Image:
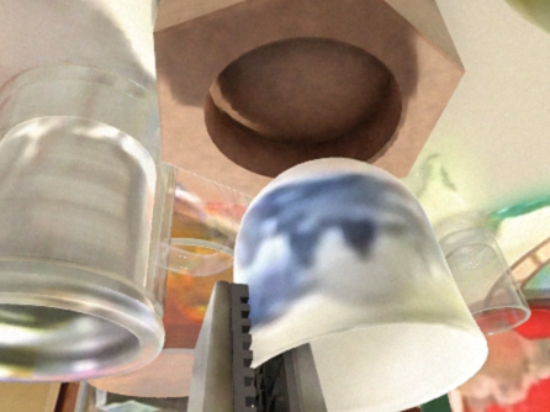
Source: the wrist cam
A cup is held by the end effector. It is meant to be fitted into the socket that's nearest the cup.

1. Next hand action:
Tilt the cup's rear end 3° to the left and 5° away from the viewer, pivoting on its leading end. Shift the cup 3.5 mm to the left and 17.6 mm toward the viewer. Then slide it straight in.
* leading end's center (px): (324, 201)
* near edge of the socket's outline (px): (295, 37)
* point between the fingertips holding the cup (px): (245, 320)
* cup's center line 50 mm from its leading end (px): (353, 352)
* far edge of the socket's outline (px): (312, 179)
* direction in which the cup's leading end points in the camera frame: [-0.15, -0.72, 0.67]
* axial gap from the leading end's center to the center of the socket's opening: 19.7 mm
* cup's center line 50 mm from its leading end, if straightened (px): (343, 359)
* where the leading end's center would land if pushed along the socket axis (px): (319, 154)
